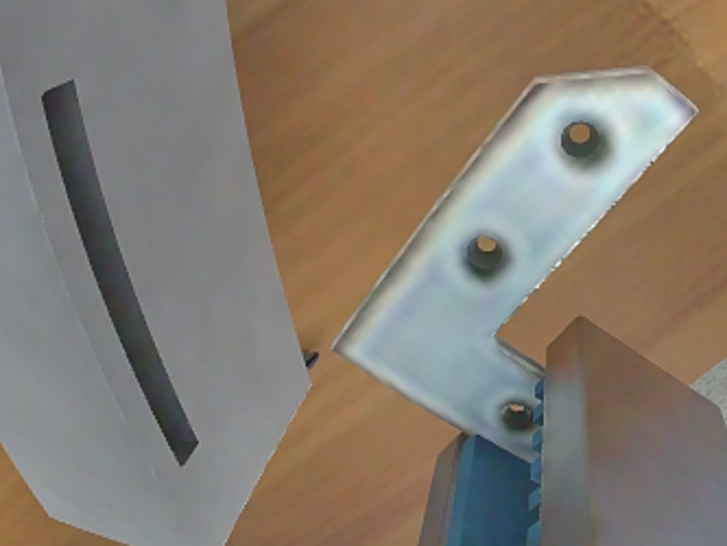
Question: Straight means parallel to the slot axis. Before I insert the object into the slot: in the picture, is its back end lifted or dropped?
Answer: Lifted
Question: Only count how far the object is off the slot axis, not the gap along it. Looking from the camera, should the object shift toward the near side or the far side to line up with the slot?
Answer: Near side
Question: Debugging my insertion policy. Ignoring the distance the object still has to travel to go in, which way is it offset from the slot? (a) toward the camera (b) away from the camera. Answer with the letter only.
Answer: b
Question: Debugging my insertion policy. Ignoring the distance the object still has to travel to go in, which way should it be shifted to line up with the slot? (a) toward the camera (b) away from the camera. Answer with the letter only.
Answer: a
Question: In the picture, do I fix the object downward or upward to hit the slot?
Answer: Fix it upward in the picture.
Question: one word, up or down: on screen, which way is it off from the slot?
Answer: down
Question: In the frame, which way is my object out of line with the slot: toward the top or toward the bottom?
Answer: bottom
